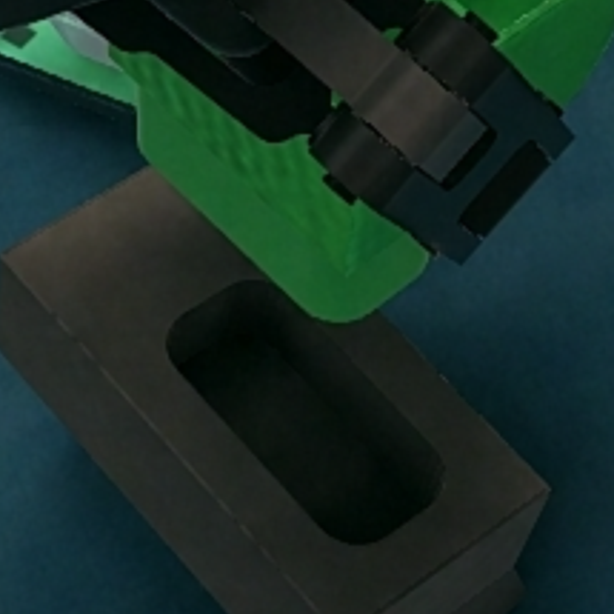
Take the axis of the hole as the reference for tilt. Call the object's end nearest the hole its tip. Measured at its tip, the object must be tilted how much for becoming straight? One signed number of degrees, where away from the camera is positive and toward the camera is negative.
-2°

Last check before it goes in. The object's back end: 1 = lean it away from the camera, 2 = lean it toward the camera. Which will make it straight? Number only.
1

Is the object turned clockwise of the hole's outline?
No.

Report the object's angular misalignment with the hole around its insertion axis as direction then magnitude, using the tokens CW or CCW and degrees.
CCW 2

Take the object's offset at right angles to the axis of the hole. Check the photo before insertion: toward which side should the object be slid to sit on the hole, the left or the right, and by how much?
The right, 14 mm

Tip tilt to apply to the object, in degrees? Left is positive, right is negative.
+5°

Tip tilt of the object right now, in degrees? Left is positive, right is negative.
-5°

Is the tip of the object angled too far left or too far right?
Too far right

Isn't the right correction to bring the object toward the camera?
Yes
